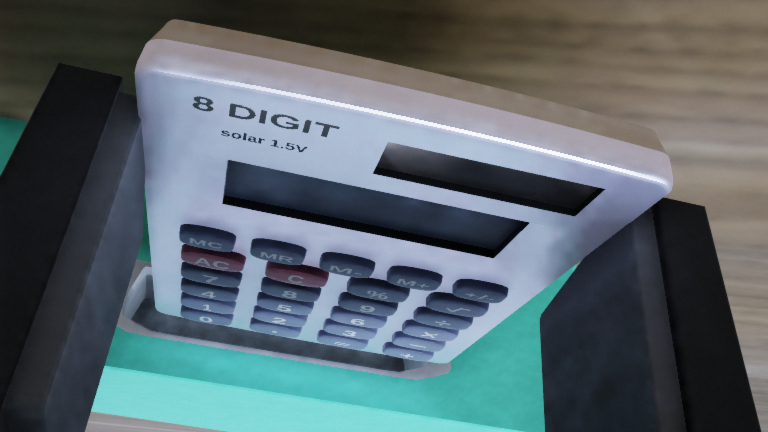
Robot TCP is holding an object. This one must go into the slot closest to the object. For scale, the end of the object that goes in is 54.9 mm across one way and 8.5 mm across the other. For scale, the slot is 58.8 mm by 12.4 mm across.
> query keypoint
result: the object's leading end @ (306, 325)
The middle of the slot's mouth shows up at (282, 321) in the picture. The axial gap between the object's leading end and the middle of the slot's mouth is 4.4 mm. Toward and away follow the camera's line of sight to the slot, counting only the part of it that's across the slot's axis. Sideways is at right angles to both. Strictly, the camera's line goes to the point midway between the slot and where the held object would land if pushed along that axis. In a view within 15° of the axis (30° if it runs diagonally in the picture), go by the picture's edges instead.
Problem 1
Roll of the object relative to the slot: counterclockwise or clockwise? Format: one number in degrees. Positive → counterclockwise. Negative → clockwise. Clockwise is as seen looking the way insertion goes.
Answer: -1
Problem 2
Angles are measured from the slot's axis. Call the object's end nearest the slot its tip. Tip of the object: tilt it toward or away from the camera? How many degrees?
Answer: Toward, 3°
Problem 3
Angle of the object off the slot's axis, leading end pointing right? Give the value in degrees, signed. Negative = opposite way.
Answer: 0
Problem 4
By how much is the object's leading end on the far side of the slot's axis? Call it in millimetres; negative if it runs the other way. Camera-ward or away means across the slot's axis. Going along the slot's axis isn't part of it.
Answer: -0.2
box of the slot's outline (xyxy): [122, 267, 428, 370]
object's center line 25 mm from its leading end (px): (326, 285)
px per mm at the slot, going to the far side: 5.0
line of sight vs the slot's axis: 19°
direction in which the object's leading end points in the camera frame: [-0.22, 0.37, 0.90]
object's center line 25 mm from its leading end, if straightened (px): (331, 278)
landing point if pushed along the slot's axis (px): (302, 332)
